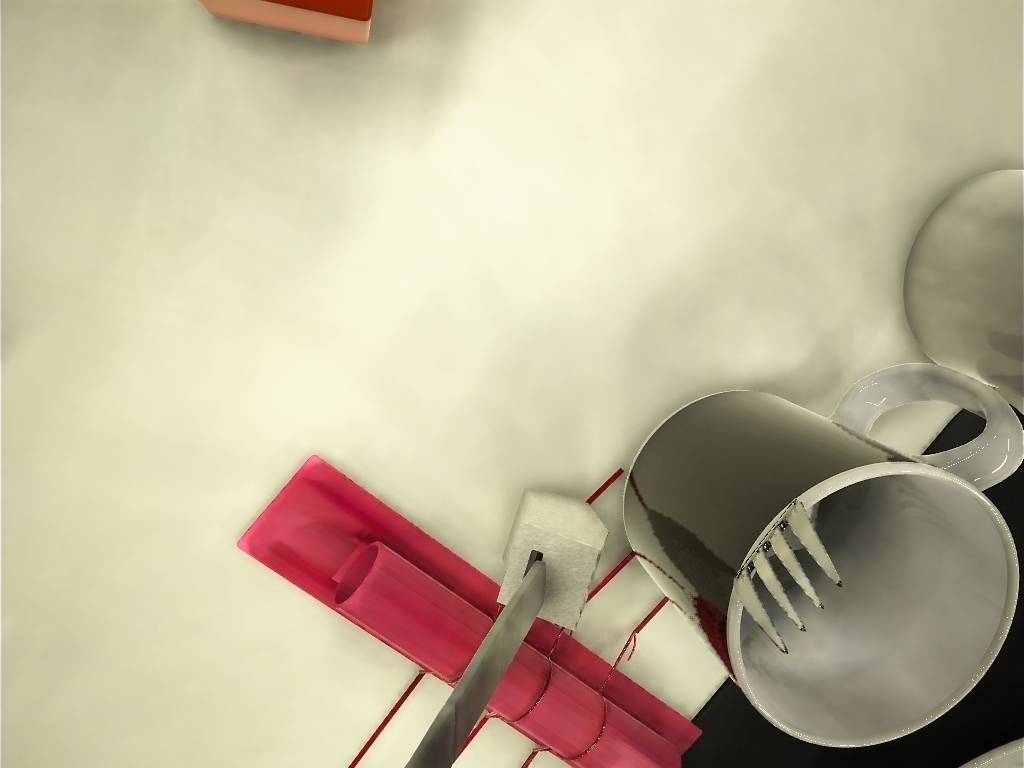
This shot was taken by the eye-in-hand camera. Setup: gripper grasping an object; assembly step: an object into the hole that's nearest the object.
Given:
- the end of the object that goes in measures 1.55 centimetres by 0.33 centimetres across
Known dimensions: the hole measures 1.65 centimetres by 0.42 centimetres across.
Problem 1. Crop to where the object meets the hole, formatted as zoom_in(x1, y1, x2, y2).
zoom_in(470, 510, 590, 630)
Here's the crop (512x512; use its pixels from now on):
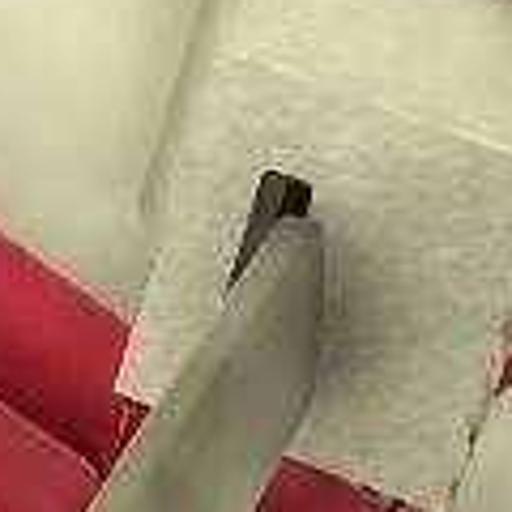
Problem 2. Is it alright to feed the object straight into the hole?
Not yet. Roll the object 14° clockwise, as seen from its rear end. Shift the object 0.35 cm to the left and 0.17 cm toward the top of the picture. Then push it straight in.
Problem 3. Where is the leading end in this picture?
(302, 301)
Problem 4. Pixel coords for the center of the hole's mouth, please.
(258, 275)
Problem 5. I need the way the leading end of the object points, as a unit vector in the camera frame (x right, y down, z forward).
[0.20, -0.06, 0.98]
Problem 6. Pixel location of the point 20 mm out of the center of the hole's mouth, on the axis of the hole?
(206, 352)
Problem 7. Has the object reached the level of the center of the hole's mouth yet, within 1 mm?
yes
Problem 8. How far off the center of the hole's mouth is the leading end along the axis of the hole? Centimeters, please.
0.05 cm
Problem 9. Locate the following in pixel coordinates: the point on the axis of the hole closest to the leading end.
(257, 276)
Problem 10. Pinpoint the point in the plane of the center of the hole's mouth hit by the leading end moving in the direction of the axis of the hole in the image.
(303, 299)
